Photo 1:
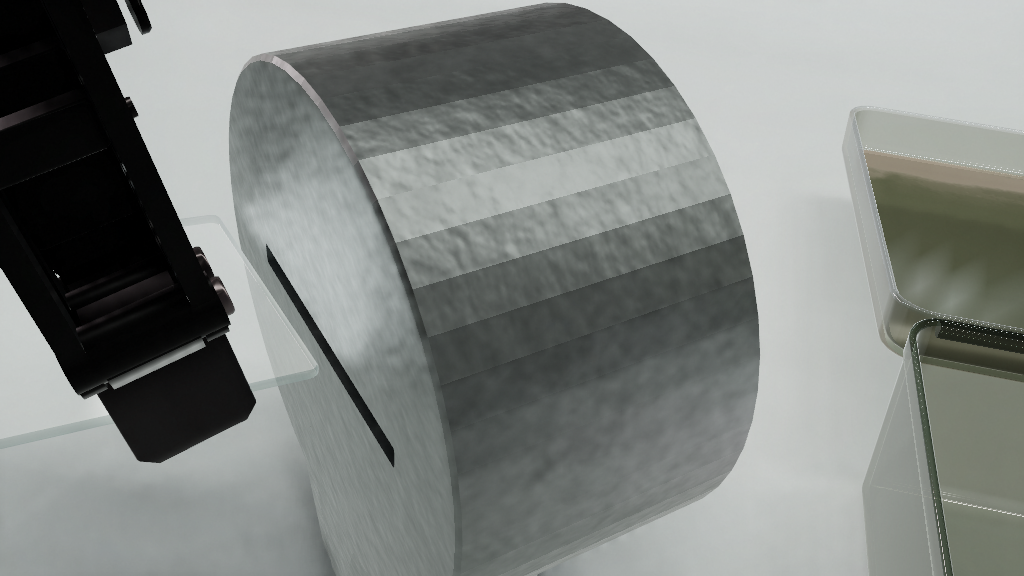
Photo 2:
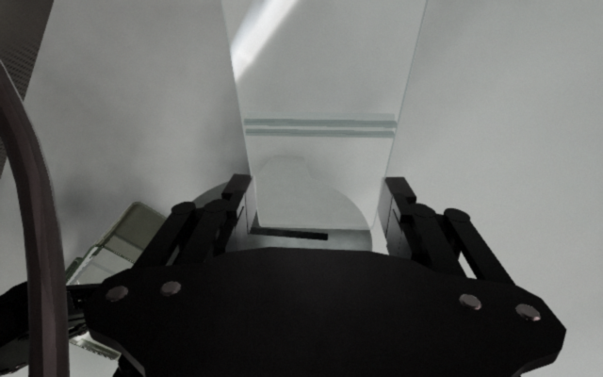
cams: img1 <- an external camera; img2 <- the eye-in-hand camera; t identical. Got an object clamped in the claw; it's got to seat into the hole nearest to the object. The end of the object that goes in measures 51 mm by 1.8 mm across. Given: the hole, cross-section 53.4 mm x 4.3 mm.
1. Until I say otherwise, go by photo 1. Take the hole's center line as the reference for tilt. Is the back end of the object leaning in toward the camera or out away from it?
toward
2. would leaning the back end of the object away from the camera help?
yes
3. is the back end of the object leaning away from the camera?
no
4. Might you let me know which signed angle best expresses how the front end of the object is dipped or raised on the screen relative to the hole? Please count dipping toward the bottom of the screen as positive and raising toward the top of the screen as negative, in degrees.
+5.5°
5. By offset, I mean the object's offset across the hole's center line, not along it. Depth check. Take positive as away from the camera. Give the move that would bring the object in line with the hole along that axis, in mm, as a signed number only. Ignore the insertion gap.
-17.4
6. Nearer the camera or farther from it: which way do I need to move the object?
Nearer the camera.
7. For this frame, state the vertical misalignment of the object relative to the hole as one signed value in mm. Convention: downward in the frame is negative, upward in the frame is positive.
+12.1 mm
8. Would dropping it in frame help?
Yes
